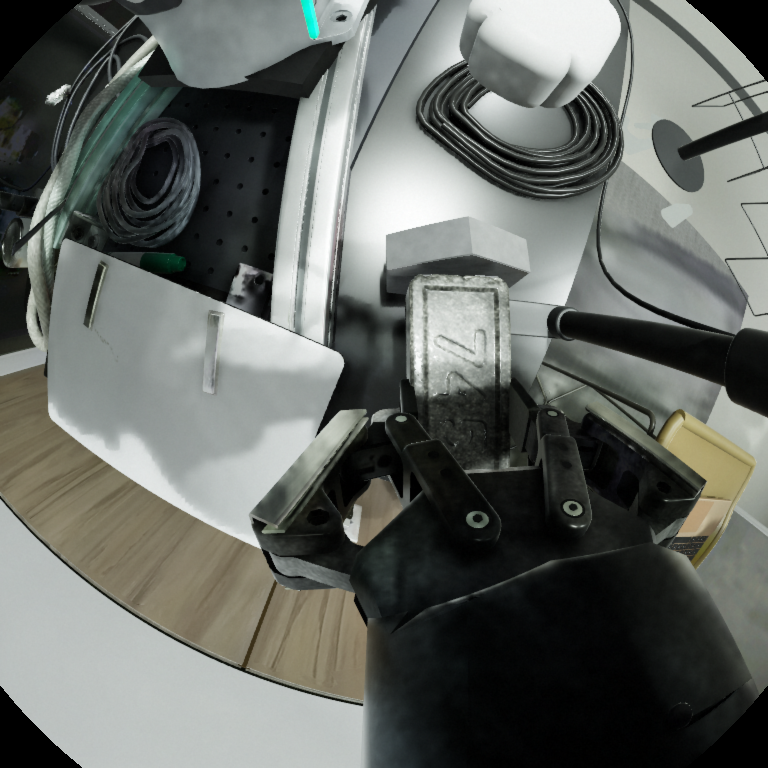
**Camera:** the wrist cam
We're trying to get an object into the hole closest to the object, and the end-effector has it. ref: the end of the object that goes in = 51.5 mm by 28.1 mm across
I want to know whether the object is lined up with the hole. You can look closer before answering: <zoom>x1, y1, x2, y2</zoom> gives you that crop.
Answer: <zoom>320, 180, 640, 500</zoom>
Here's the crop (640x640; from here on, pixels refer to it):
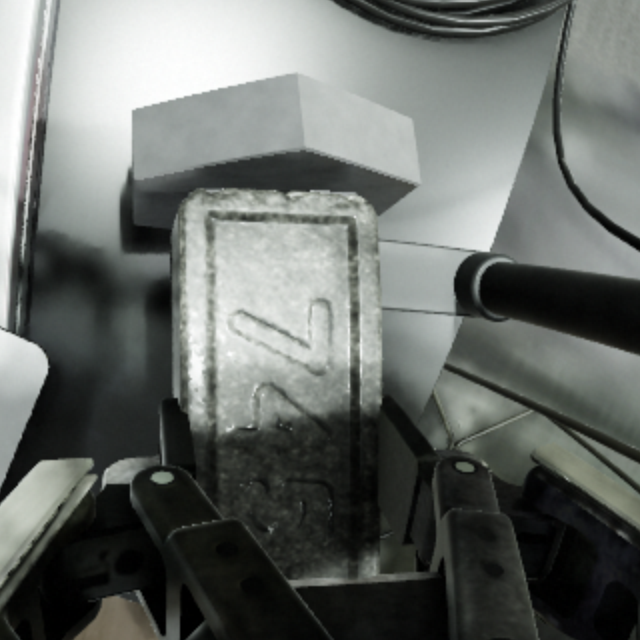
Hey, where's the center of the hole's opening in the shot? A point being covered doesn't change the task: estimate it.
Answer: (267, 204)
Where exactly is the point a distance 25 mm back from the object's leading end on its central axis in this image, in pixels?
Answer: (272, 293)
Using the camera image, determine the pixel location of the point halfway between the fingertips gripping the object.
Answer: (275, 425)
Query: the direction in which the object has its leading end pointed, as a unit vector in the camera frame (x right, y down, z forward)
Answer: [-0.02, -1.00, -0.02]
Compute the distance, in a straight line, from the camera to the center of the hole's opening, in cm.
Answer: 21.3 cm
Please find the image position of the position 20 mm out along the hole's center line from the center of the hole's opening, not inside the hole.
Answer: (271, 266)
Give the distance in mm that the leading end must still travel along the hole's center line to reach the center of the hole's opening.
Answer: 8.3 mm
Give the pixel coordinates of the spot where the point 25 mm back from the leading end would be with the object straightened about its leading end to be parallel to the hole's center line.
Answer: (273, 293)
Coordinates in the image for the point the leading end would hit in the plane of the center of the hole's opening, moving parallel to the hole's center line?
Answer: (266, 170)
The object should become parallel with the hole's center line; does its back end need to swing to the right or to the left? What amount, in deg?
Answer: 1° right
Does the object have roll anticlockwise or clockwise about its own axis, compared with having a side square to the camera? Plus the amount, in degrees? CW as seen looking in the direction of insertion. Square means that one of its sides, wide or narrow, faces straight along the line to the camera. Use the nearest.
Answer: 12° clockwise
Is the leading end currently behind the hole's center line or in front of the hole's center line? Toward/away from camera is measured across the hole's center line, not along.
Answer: in front
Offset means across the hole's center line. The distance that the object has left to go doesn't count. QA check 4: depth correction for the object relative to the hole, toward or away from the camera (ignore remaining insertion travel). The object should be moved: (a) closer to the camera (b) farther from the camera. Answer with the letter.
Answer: b
